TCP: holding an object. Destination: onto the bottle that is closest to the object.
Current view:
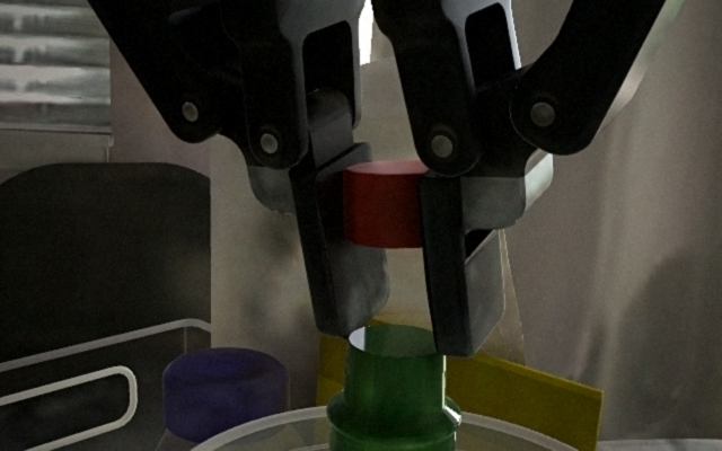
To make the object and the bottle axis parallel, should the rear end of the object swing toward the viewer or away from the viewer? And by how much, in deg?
1 degree toward

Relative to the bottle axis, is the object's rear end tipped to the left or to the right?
left

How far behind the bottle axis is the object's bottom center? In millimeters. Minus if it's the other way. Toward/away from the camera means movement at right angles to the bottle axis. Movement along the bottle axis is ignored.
3

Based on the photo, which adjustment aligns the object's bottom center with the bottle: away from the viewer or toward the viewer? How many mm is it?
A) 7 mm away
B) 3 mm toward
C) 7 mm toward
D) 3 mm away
B

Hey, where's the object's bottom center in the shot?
(403, 236)

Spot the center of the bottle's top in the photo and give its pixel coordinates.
(397, 339)

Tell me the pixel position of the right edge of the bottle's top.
(447, 342)

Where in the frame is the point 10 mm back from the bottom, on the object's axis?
(402, 187)

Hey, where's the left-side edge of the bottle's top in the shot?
(347, 336)

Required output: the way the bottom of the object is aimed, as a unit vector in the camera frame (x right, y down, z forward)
[0.03, 0.98, 0.19]

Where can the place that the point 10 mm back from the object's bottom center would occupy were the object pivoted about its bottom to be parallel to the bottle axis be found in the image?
(406, 188)

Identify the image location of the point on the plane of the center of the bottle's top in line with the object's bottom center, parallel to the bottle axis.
(398, 334)
